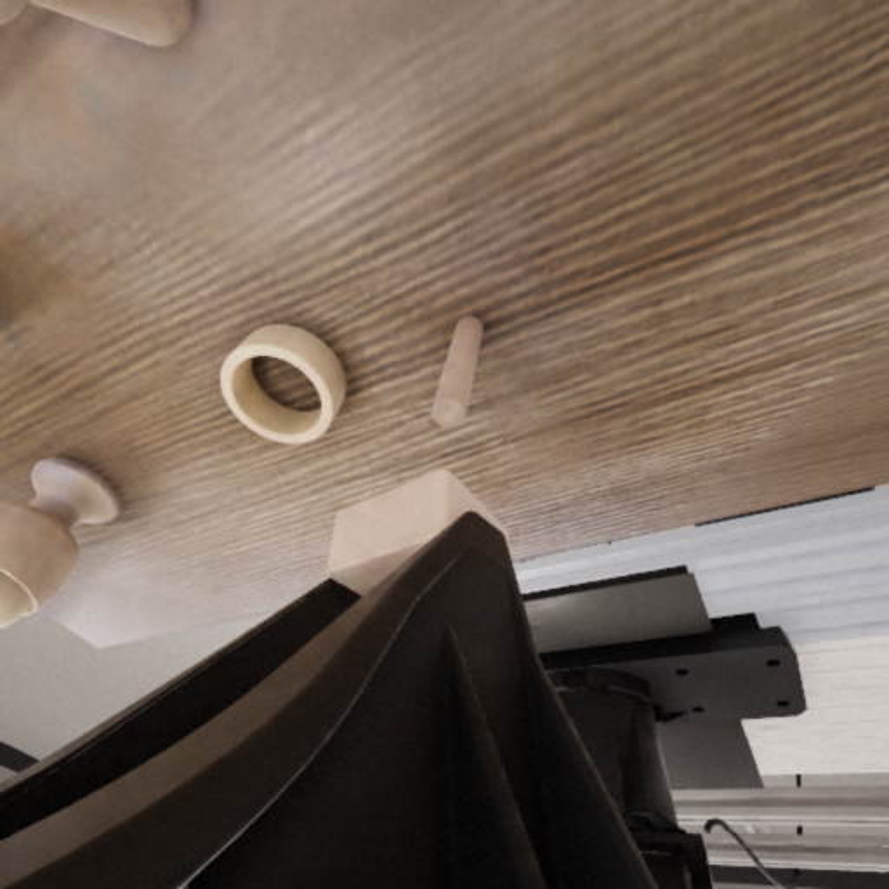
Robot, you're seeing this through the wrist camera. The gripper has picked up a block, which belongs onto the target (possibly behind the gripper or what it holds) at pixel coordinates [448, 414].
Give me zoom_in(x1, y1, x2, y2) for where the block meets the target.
zoom_in(320, 370, 560, 610)
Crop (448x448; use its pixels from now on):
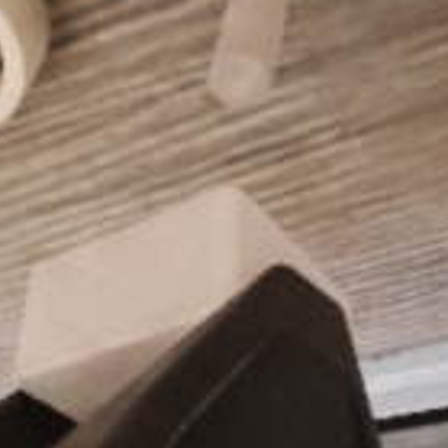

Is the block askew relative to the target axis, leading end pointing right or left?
Left
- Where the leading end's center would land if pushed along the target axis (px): (223, 168)

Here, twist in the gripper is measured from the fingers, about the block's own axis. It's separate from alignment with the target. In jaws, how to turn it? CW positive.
-6°

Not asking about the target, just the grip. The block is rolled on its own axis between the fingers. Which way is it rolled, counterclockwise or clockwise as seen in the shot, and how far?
Clockwise, 6°
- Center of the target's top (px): (239, 82)
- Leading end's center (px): (195, 284)
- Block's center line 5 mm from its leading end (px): (194, 319)

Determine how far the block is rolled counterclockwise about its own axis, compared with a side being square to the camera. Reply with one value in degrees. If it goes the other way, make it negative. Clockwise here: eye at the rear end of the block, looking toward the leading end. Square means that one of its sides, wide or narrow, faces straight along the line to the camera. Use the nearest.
35
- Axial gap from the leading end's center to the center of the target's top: 22.6 mm

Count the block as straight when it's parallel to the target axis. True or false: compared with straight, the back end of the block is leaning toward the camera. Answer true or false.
false
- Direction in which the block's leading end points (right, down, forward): [0.01, -0.74, 0.67]
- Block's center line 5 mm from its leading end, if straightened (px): (188, 315)

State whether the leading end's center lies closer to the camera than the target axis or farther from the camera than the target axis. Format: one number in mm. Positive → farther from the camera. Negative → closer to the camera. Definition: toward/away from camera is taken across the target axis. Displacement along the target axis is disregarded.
15.4

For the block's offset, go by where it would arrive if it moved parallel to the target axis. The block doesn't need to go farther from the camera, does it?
No, it doesn't.
